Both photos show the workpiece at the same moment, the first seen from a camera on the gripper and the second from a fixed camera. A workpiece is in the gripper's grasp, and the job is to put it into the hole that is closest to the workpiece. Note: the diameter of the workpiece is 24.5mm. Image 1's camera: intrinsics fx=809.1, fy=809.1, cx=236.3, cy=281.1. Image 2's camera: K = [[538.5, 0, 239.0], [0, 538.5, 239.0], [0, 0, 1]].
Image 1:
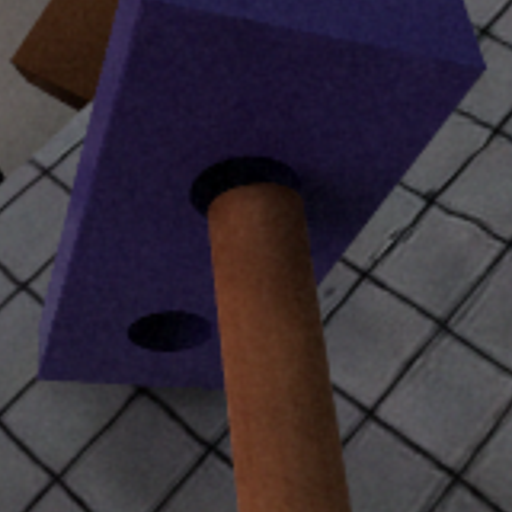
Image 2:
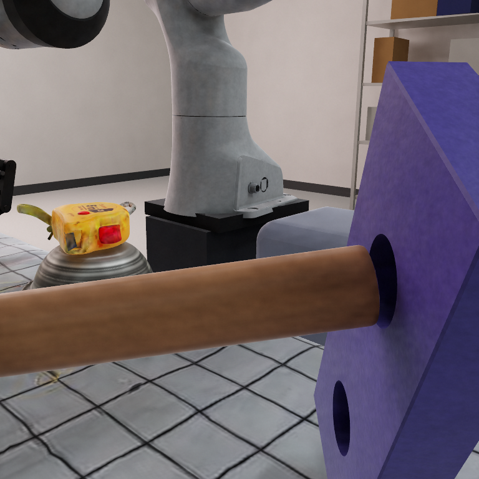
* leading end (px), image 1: [254, 205]
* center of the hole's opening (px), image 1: [245, 192]
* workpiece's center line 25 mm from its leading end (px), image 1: [266, 296]
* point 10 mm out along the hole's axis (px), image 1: [248, 224]
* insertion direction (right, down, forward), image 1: [-0.09, -0.85, 0.51]
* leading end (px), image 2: [368, 284]
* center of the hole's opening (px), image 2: [380, 281]
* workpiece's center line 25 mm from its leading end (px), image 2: [286, 295]
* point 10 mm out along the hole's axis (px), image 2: [348, 281]
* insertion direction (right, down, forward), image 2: [1.00, 0.00, 0.05]
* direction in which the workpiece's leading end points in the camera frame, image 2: [0.99, -0.13, 0.02]
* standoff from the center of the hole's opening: 4 mm
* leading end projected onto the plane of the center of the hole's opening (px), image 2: [382, 284]
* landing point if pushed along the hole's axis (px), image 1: [253, 192]

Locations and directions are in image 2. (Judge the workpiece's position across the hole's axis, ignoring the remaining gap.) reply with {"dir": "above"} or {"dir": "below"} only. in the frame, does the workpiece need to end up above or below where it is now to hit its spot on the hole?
{"dir": "above"}

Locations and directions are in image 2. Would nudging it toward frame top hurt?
No

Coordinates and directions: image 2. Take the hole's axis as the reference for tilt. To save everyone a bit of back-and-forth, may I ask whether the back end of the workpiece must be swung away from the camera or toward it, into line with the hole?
Toward

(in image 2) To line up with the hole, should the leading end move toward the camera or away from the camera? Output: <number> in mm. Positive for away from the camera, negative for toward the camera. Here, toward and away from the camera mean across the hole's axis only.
+2

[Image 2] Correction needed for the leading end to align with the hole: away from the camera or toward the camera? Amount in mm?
2 mm away

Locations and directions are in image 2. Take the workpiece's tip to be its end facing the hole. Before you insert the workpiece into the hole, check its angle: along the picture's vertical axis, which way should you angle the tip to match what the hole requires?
Down

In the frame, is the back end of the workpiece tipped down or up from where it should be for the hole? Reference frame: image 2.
down
